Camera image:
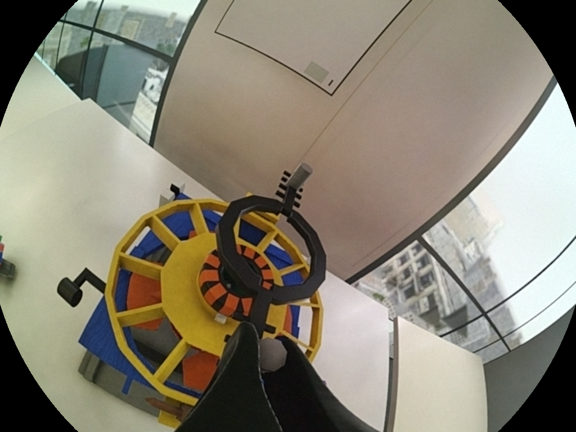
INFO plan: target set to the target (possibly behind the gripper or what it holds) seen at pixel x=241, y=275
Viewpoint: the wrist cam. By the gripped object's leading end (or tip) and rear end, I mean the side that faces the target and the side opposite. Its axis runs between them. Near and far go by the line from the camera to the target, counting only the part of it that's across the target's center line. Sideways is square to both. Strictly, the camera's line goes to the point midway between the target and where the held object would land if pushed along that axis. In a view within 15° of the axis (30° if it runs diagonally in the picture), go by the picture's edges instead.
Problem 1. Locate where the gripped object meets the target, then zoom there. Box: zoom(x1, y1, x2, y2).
zoom(90, 60, 440, 410)
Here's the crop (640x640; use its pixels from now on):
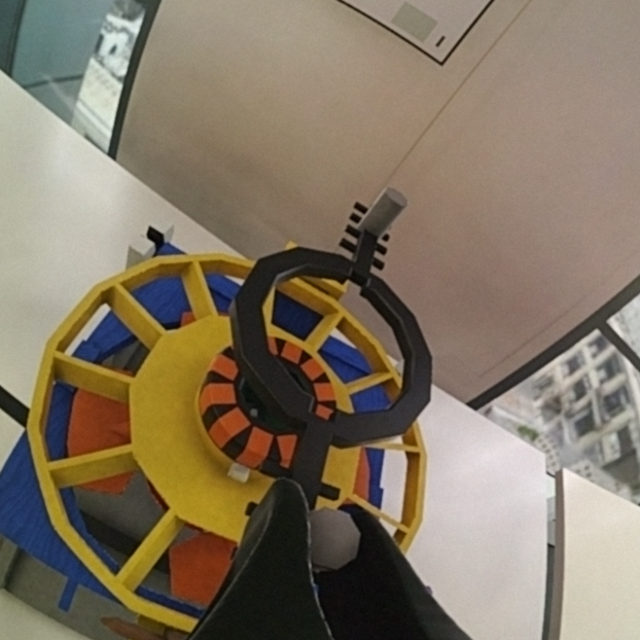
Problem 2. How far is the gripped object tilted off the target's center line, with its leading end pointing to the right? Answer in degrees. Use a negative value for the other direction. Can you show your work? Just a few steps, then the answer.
Leading end at [335, 342]
30 mm back along its center line: [377, 298]
If it were straight, that would be at [377, 298]
The difference has a component of 0.5 px to the right
At about 2.87 px/mm, that's 0.5 / 2.87 = 0.2 mm
Its rear end leans asin(0.2 / 30) = 0° that way
Final answer: 0
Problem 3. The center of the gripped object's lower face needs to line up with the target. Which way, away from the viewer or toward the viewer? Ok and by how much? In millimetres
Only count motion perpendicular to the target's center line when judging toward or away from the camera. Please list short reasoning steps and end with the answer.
Leading end at [335, 342], target at [277, 393]
Gap along the axis ≈ 35.9 mm
Pushed straight on, it lands at [298, 382]
Its miss has a component of 22.7 px away from the viewer
Scale that way ≈ 1.78 px/mm
Offset = 22.7 / 1.78 = 12.8 mm
Final answer: toward, 12.8 mm
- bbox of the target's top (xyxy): [211, 334, 337, 459]
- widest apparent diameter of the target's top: 138 px
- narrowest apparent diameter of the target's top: 114 px
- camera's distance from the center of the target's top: 17.2 cm
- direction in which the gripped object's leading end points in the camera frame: [-0.53, 0.61, 0.59]
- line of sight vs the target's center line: 33°
